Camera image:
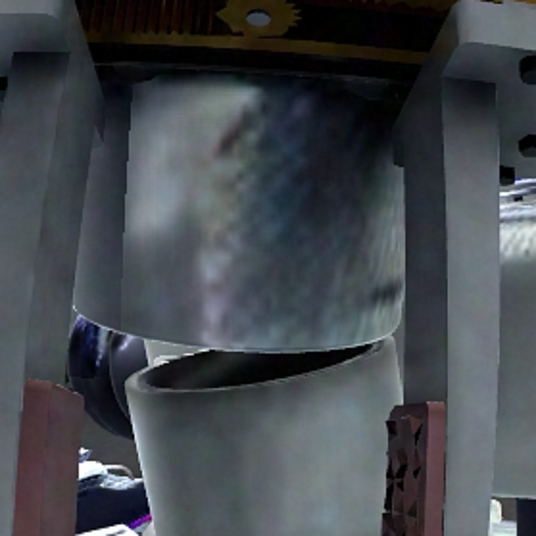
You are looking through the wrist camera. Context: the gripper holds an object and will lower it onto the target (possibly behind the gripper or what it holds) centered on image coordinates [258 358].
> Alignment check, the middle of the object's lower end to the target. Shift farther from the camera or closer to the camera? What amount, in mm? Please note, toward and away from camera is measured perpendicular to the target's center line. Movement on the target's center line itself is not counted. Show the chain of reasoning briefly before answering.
Leading end at (235, 307), target at (258, 358)
Gap along the axis ≈ 10.8 mm
Pushed straight on, it lands at (244, 362)
Its miss has a component of 0.9 px closer to the camera
Scale that way ≈ 0.88 px/mm
Offset = 0.9 / 0.88 = 1.0 mm
=> 1.0 mm farther
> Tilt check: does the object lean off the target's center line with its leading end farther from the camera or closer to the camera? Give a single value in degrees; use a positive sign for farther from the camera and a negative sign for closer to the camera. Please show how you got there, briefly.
If it were straight, the object would be seen about 84° from end-on
It's seen about 78° from end-on
Its top leans 84 - 78 = 6° closer to the camera, so its leading end points farther from the camera
=> 6
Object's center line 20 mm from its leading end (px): (242, 204)
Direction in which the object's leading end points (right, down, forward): [-0.07, 0.99, 0.15]
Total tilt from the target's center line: 15 deg
